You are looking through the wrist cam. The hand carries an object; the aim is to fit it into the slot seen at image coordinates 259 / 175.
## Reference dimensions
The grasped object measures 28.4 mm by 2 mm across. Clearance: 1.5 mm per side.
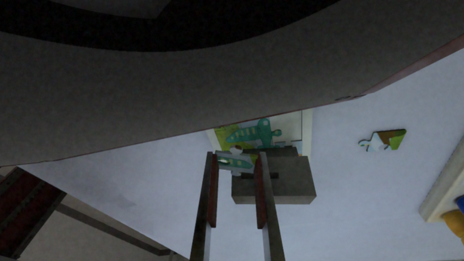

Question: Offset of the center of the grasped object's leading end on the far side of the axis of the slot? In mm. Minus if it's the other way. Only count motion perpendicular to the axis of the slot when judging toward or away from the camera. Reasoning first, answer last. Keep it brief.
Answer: Leading end at (236, 174), slot at (259, 175)
Gap along the axis ≈ 2.0 mm
Pushed straight in, it lands at (236, 175)
Its miss has a component of 4.7 px away from the camera
Scale that way ≈ 1.18 px/mm
Offset = 4.7 / 1.18 = 4.0 mm
Final answer: 4.0
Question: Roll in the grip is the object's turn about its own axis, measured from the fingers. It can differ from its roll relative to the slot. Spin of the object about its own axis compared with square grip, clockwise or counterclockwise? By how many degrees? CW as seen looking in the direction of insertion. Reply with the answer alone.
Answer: clockwise, 7°
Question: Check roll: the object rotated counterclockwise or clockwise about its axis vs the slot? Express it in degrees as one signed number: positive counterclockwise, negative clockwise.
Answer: -6
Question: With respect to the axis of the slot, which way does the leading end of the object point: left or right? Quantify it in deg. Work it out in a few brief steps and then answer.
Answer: Leading end at (236, 174)
30 mm back along its center line: (236, 159)
If it were straight, that would be at (230, 160)
The difference has a component of 5.4 px right
At about 1.42 px/mm, that's 5.4 / 1.42 = 3.8 mm
Its rear end leans asin(3.8 / 30) = 7° that way, so its leading end points left
Final answer: left, 7°
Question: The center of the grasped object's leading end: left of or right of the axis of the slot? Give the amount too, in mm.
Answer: left, 18.6 mm
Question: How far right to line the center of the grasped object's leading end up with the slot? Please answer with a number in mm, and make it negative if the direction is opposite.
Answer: 18.6
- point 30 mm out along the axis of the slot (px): (258, 161)
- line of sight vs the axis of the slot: 19°
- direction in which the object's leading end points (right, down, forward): [0.04, 0.58, 0.81]
